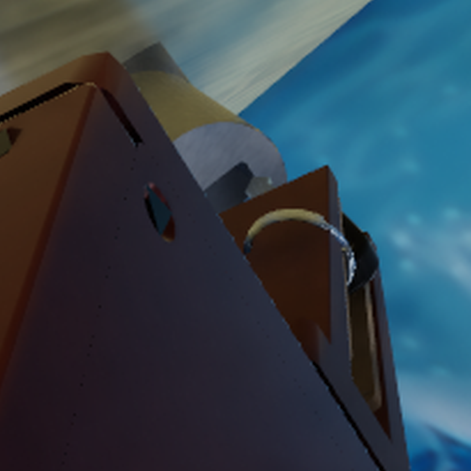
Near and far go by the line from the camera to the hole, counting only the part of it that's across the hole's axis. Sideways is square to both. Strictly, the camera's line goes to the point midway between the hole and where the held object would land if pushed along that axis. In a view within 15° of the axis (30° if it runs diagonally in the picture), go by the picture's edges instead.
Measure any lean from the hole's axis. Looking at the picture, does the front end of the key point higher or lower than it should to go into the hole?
higher
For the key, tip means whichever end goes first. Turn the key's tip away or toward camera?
toward
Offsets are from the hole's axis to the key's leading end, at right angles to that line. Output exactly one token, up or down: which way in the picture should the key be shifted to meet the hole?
down
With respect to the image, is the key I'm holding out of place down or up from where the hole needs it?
up
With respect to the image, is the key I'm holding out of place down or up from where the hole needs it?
up
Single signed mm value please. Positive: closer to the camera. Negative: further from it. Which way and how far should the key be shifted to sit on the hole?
2.3
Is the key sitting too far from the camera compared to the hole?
Yes
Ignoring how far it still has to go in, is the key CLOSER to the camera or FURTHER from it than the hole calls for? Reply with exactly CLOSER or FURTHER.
FURTHER
